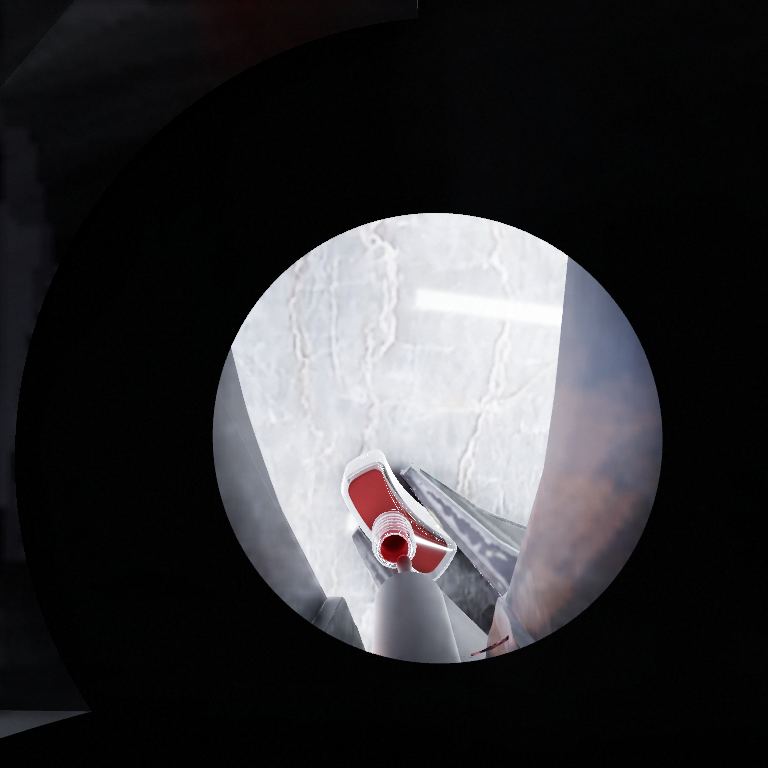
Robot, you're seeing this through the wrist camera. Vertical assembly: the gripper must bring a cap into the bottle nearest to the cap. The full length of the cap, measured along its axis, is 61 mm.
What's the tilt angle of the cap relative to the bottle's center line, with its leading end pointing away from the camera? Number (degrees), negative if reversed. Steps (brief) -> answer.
If it were straight, the cap would be seen about 23° from end-on
It's seen about 21° from end-on
Its tail end leans 23 - 21 = 2° nearer to the camera, so its leading end points further from the camera
Final answer: 2
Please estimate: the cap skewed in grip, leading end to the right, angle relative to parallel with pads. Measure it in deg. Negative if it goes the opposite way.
-4
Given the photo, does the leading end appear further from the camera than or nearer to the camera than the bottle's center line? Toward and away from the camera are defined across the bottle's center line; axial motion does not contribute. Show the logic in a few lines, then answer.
Leading end at (403, 560), bottle at (394, 548)
Gap along the axis ≈ 1.2 mm
Pushed straight in, it lands at (403, 558)
Its miss has a component of 10.9 px further from the camera
Scale that way ≈ 3.68 px/mm
Offset = 10.9 / 3.68 = 3.0 mm
Final answer: further
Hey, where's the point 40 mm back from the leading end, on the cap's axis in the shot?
(412, 645)
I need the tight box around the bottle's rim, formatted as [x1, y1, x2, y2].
[380, 535, 408, 562]
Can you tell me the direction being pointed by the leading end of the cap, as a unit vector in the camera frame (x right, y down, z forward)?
[0.00, -0.02, 1.00]
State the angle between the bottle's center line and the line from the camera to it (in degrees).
22°
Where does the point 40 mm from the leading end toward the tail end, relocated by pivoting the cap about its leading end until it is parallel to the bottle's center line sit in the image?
(412, 651)
